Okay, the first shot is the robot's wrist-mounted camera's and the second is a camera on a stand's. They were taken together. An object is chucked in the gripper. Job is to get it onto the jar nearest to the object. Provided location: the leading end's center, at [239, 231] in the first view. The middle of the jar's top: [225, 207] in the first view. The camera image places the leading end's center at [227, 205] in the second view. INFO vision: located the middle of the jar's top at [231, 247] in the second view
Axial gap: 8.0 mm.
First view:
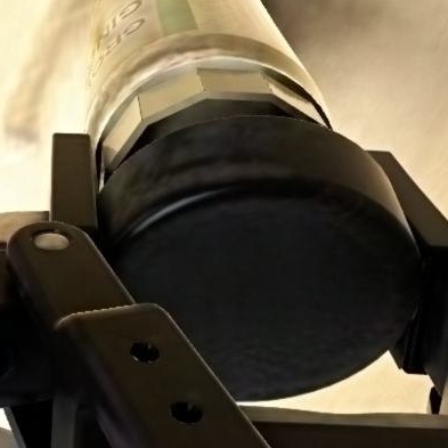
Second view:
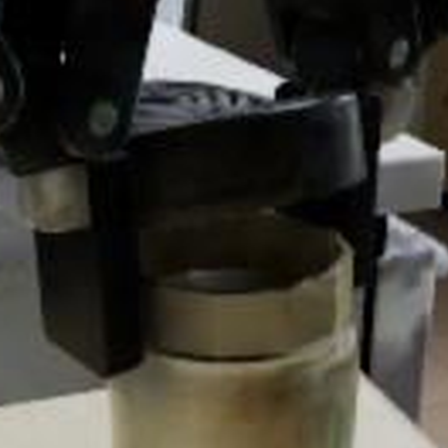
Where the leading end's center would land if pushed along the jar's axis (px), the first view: [231, 206]
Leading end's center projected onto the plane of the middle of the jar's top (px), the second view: [227, 249]
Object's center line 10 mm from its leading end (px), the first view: [249, 278]
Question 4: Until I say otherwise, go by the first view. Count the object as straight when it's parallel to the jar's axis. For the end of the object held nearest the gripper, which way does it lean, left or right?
left
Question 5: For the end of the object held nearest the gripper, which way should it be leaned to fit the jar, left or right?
right
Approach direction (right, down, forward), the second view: [0.02, 0.89, 0.45]
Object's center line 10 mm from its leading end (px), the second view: [217, 147]
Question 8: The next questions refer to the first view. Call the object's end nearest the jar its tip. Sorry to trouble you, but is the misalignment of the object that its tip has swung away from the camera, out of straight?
No
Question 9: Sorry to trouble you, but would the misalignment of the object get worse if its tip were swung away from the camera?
No
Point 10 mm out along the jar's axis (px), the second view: [231, 193]
